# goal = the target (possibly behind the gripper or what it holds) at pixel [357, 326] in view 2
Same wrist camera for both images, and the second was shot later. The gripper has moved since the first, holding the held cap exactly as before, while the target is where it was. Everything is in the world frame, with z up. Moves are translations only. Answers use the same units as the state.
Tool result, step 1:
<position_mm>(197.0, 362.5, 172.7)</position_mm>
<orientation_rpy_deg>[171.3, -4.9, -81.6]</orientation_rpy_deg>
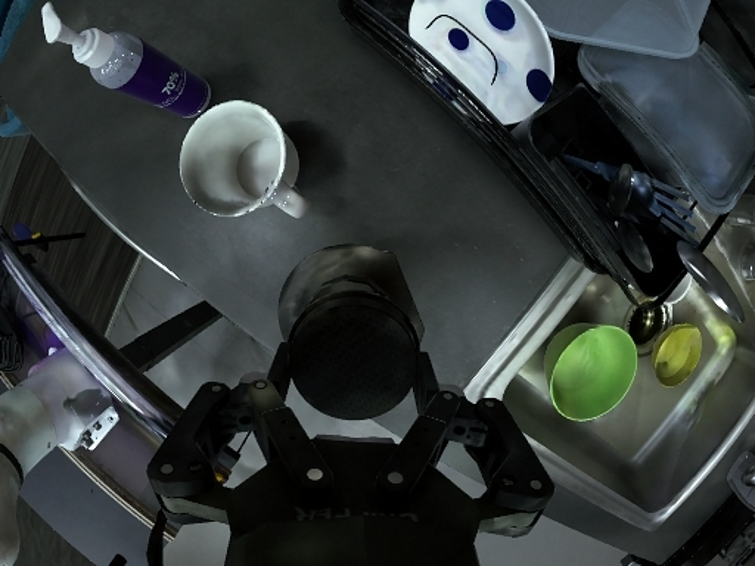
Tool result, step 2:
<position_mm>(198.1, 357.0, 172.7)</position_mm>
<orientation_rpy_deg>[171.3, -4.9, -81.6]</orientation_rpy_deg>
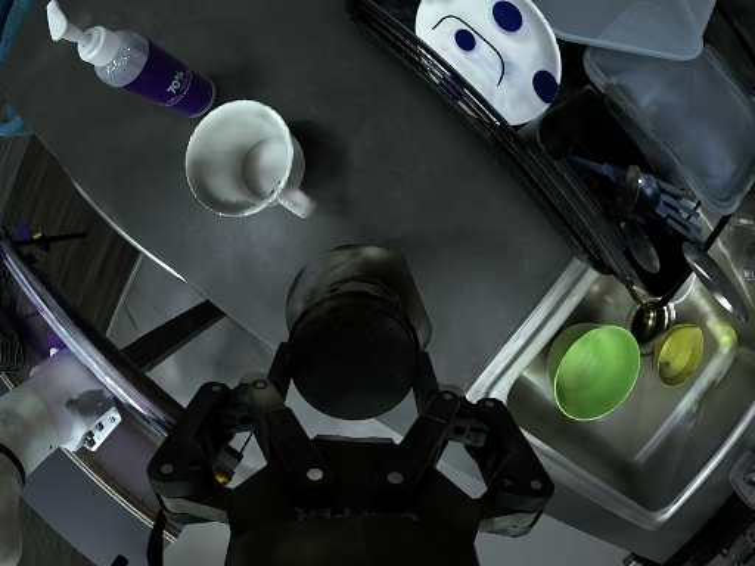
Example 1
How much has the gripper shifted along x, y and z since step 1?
(1.1, -5.5, 0.0)

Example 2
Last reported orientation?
[171.3, -4.9, -81.6]

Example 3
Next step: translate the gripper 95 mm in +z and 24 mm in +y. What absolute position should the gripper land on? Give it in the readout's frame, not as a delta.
(198.1, 381.0, 267.7)
